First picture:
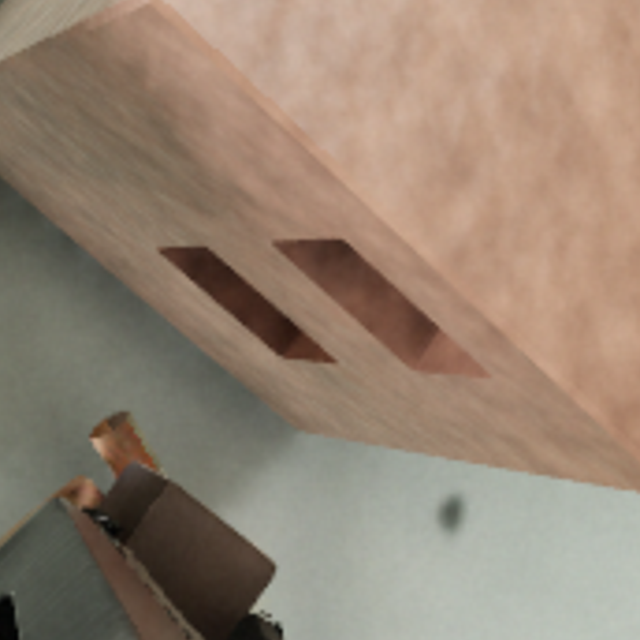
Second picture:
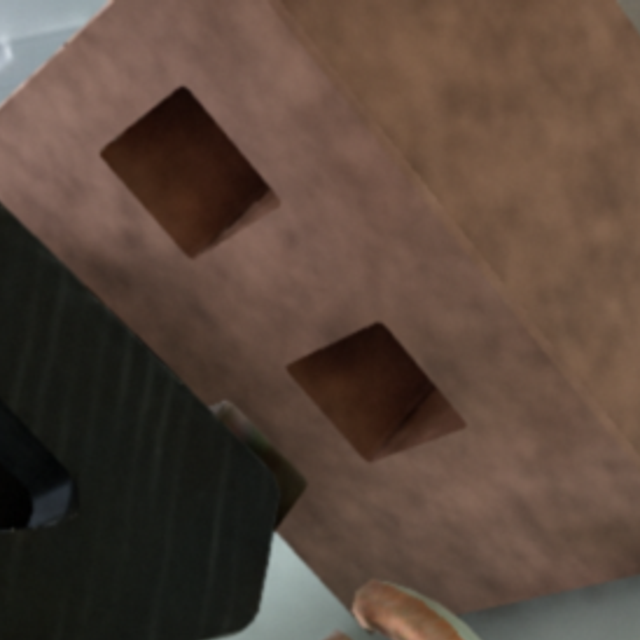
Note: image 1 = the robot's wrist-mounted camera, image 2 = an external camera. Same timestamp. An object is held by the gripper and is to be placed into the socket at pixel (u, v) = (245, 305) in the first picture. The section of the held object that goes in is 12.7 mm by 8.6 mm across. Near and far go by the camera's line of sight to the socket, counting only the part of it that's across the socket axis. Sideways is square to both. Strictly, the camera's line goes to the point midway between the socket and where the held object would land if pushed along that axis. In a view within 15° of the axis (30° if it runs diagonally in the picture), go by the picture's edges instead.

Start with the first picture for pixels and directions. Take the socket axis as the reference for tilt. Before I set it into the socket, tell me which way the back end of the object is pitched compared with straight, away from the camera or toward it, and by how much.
Away from the camera by 4°
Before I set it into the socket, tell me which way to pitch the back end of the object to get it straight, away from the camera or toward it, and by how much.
Toward the camera by 4°
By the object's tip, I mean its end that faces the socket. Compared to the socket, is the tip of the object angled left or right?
Right.
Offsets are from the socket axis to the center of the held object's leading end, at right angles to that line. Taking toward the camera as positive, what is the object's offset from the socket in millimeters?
4 mm
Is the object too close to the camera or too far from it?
Too close
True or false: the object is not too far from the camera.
True
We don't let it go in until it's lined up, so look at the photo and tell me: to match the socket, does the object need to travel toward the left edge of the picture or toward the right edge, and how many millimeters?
Toward the left edge, 7 mm
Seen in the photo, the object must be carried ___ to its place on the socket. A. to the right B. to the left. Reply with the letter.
B
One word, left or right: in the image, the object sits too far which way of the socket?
right
